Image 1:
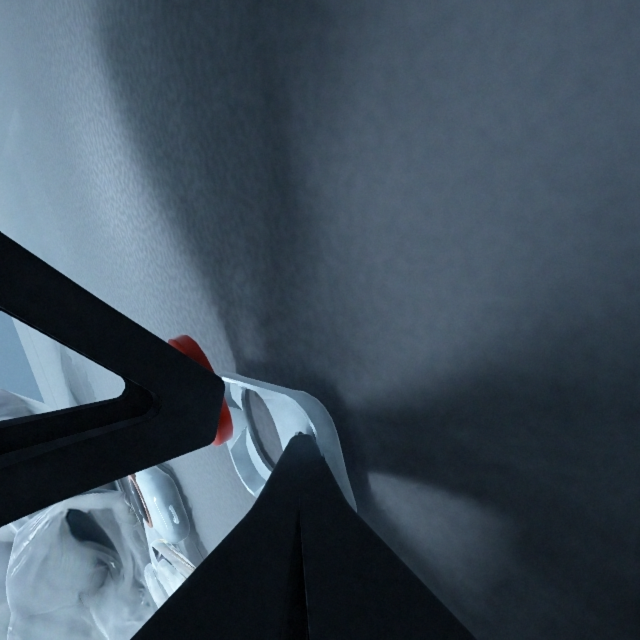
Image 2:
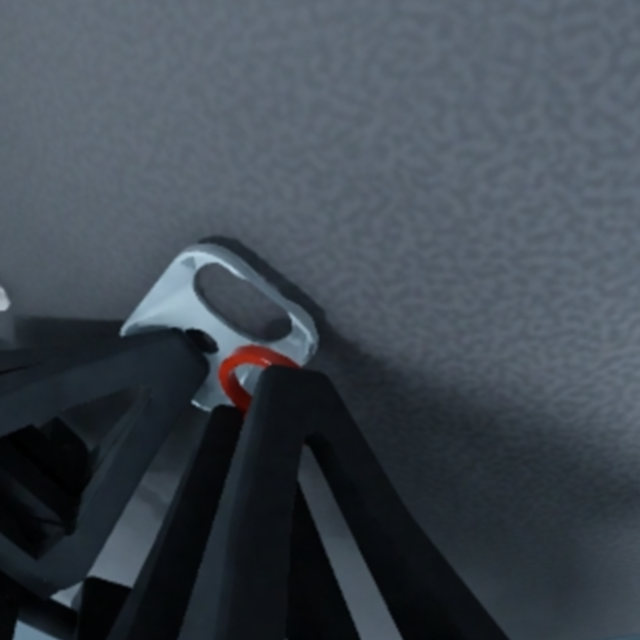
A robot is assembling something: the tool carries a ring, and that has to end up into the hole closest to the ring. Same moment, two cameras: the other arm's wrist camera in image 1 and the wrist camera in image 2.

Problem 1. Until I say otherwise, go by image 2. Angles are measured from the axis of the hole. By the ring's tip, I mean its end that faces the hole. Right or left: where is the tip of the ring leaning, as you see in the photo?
right
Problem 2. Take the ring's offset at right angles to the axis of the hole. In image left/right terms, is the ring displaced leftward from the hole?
No
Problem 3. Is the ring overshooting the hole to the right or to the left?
right
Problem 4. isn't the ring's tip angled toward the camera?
no
